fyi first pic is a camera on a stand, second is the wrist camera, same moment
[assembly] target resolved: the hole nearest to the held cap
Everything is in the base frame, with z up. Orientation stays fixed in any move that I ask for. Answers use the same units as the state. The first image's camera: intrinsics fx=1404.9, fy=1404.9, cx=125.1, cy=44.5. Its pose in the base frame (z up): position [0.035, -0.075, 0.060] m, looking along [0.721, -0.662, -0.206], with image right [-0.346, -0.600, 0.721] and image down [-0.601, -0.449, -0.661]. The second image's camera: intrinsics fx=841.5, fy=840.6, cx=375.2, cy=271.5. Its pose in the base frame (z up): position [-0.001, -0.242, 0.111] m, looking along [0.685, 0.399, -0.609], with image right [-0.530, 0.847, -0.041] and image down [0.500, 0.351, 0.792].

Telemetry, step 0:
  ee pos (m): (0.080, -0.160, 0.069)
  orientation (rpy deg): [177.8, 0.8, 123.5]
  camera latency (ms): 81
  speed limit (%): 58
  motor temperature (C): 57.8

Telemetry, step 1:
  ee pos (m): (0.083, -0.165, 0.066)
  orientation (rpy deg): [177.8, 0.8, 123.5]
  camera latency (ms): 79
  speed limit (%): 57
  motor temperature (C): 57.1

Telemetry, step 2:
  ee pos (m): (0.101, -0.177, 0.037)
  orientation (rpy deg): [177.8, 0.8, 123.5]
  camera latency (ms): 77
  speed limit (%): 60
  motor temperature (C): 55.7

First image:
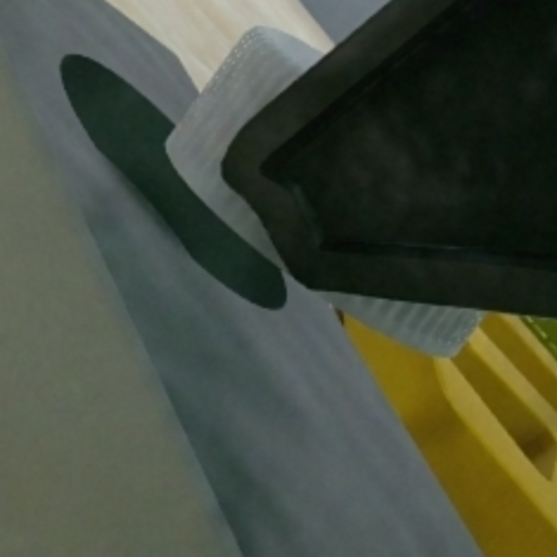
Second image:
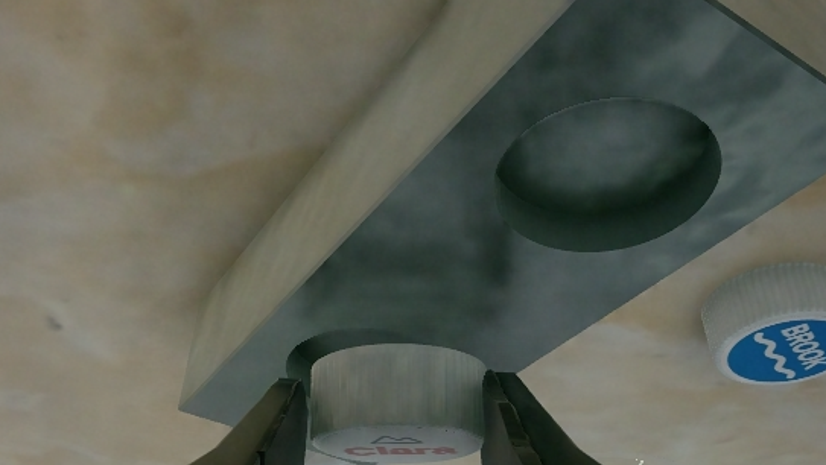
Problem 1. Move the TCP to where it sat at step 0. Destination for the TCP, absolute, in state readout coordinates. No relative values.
(0.080, -0.160, 0.069)

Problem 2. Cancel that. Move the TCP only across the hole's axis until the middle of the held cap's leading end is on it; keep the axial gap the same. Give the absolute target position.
(0.115, -0.175, 0.037)
